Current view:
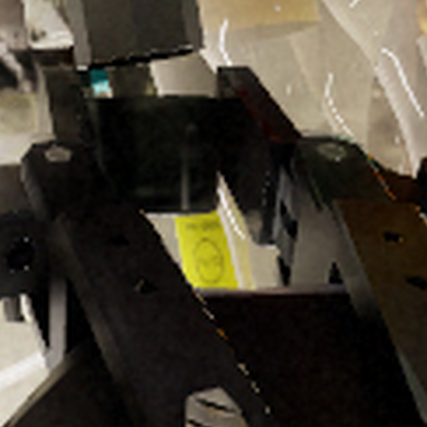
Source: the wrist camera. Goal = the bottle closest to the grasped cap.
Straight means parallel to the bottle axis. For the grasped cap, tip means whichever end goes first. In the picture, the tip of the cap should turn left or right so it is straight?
left

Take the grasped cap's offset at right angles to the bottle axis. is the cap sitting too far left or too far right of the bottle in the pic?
too far left
